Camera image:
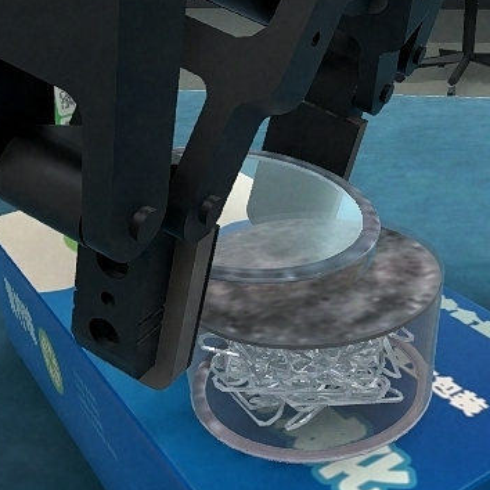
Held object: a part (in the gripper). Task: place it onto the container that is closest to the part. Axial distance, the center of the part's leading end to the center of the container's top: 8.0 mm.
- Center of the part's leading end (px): (238, 227)
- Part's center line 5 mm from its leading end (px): (240, 207)
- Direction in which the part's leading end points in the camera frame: [-0.15, 0.85, 0.50]
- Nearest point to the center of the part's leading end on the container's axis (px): (305, 238)
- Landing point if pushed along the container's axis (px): (240, 260)
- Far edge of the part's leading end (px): (240, 170)
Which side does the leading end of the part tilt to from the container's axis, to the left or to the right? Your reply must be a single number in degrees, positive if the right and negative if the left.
-10
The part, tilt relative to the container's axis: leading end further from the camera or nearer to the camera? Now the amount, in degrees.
Further, 4 degrees
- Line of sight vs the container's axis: 62 degrees
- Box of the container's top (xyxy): [169, 216, 445, 347]
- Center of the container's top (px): (307, 271)
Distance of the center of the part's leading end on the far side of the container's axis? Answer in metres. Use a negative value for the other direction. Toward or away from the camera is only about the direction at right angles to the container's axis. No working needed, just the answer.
+0.0075
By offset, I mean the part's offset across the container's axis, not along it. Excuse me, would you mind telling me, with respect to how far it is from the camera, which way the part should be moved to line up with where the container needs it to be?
Nearer the camera
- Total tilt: 11 degrees
